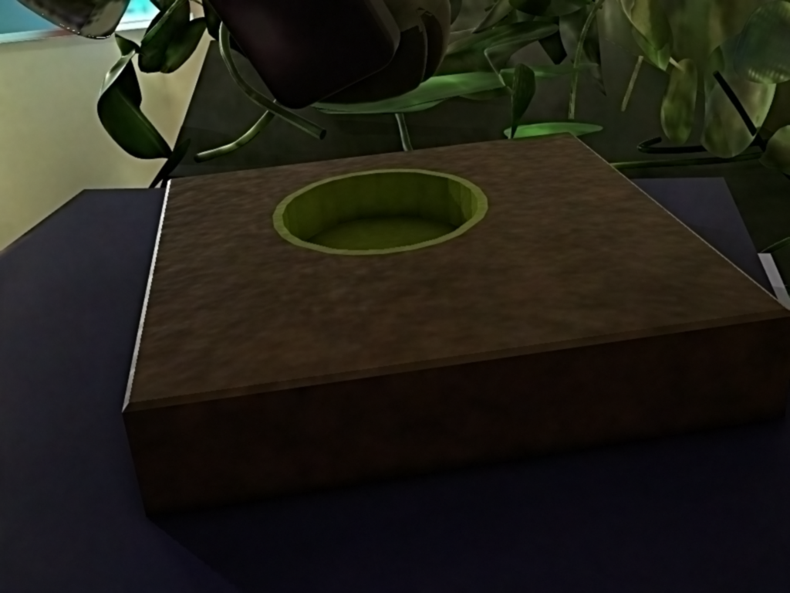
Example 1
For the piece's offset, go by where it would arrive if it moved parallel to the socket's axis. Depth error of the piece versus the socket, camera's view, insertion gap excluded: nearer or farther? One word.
farther

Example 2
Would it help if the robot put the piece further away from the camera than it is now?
No

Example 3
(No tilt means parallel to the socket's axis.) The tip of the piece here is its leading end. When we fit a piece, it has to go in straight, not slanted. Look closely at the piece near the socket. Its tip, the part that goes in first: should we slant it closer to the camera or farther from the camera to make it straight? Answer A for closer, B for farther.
A

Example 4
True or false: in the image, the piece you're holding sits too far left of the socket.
True

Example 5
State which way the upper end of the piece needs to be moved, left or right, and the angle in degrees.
Left, 4 degrees

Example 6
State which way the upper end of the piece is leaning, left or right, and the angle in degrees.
Right, 4 degrees
